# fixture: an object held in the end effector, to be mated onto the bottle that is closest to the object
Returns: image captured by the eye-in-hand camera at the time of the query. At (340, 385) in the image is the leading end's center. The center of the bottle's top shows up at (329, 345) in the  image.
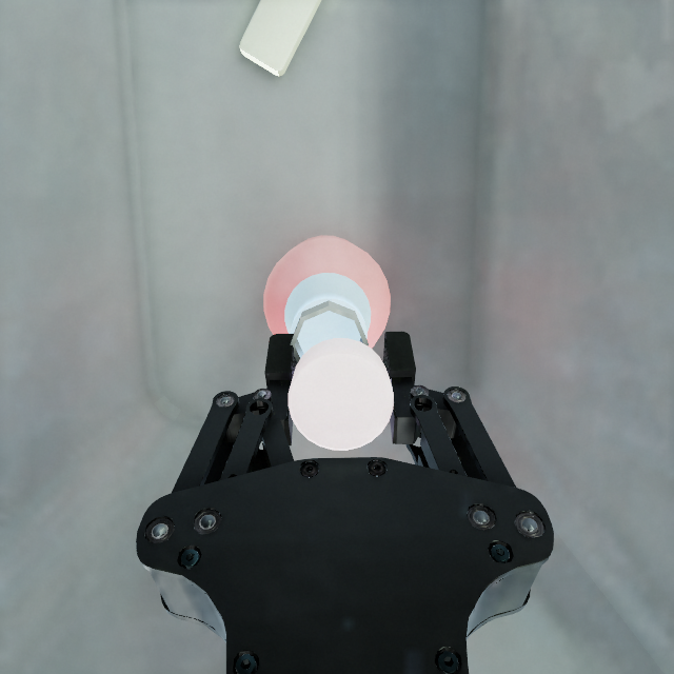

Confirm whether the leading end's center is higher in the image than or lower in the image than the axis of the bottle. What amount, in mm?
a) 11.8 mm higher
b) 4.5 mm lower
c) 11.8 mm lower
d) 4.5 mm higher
c

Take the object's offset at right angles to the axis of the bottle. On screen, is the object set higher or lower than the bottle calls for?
lower

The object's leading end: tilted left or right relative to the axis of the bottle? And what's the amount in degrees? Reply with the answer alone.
right, 1.4°

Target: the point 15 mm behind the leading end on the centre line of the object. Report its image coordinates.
(340, 400)

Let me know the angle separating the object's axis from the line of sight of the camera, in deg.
16.8°

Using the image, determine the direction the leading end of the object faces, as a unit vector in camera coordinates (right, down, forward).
[0.00, -0.20, 0.98]

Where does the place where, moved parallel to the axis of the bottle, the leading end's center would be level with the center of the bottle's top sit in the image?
(340, 381)
